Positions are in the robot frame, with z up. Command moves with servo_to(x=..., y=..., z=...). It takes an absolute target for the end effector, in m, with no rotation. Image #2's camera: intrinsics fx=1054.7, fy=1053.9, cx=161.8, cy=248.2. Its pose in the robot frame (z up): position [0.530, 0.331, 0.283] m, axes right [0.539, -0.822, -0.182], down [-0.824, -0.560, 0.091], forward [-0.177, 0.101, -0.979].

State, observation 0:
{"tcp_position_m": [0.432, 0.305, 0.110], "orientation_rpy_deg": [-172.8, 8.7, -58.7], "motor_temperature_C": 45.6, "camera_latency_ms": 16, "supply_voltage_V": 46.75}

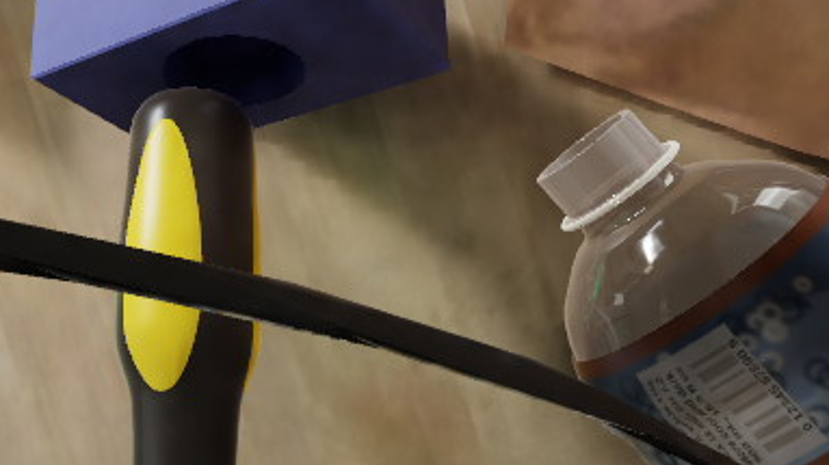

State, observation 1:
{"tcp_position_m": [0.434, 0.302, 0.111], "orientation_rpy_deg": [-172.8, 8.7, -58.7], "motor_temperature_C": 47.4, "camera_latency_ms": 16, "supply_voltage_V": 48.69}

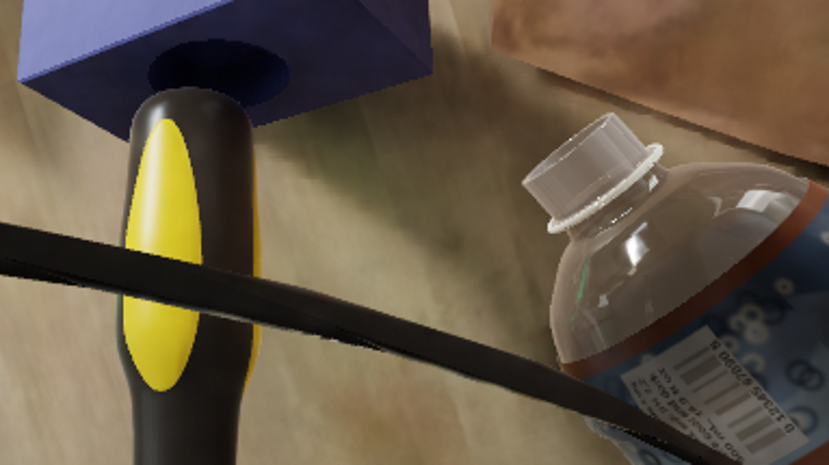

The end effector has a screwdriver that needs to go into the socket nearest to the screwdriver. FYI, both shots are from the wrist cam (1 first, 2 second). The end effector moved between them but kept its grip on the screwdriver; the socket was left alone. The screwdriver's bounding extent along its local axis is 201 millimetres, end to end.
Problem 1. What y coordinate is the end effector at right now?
0.302

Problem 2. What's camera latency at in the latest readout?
16 ms

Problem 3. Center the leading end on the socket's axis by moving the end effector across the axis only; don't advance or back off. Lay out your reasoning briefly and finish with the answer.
Now at [0.434, 0.302, 0.111]
Move by [0.003, -0.004, -0.001]
x: 0.434 + 0.003 = 0.437
y: 0.302 - 0.004 = 0.298
z: 0.111 - 0.001 = 0.110
So: servo_to(x=0.437, y=0.298, z=0.110)
